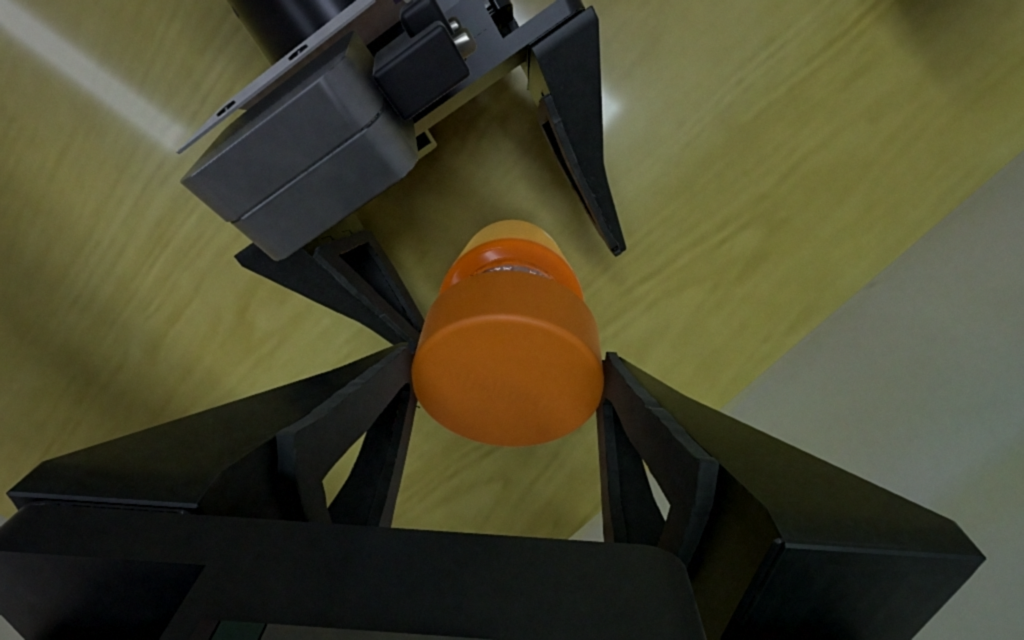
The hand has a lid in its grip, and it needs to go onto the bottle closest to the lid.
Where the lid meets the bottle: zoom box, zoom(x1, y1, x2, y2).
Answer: zoom(390, 220, 630, 460)
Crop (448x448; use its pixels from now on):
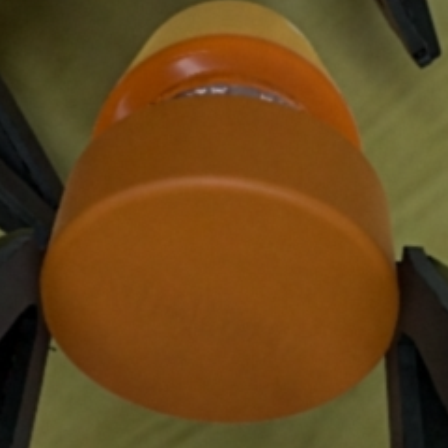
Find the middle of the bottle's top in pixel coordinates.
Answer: (223, 206)
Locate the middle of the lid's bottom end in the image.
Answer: (225, 229)
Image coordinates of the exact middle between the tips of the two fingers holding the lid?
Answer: (221, 273)
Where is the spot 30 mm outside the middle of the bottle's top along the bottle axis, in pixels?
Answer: (220, 277)
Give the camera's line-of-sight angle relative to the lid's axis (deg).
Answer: 43
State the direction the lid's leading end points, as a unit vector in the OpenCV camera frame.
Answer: [0.06, -0.64, 0.77]
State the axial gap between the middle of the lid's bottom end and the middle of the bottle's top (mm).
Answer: 10.5
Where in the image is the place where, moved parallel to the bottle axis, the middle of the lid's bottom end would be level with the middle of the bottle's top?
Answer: (225, 207)
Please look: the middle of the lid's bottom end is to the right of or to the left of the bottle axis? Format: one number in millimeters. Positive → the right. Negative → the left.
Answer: 0.4
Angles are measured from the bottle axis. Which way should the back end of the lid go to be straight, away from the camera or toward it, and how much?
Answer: Toward the camera, 23 degrees.
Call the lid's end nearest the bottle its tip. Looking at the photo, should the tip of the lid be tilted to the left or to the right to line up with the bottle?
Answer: To the left.
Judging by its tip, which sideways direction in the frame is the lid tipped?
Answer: Right
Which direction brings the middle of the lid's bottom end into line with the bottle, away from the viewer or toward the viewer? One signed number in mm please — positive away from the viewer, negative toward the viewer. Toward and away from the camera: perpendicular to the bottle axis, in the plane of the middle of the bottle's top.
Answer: -0.2
